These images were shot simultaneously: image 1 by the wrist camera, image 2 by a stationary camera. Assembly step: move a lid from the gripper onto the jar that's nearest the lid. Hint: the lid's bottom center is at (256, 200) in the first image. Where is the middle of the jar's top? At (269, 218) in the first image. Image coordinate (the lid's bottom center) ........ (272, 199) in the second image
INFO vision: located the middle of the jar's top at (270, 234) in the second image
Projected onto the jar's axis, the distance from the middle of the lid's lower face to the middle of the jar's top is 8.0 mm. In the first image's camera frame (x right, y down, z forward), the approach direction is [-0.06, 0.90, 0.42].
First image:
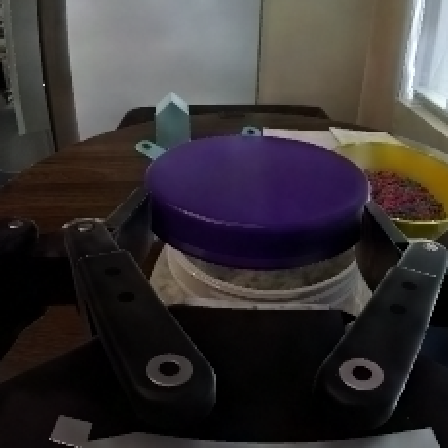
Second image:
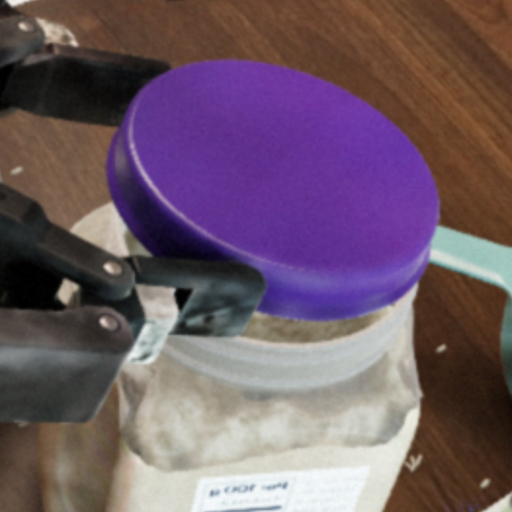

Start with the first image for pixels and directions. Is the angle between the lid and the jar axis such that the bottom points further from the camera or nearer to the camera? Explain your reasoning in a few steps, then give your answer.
If it were straight, the lid would be seen about 57° from end-on
It's seen about 62° from end-on
Its rear end leans 62 - 57 = 5° further from the camera, so its bottom points nearer to the camera
So: nearer
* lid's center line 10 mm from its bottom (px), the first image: (258, 178)
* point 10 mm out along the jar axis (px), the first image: (270, 198)
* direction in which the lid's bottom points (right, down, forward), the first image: [-0.06, 0.94, 0.33]
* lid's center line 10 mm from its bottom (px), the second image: (282, 172)
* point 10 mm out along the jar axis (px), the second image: (276, 208)
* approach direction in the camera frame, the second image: [-0.24, 0.64, 0.73]
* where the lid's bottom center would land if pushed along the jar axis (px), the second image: (267, 219)
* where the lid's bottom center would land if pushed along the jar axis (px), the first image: (255, 215)
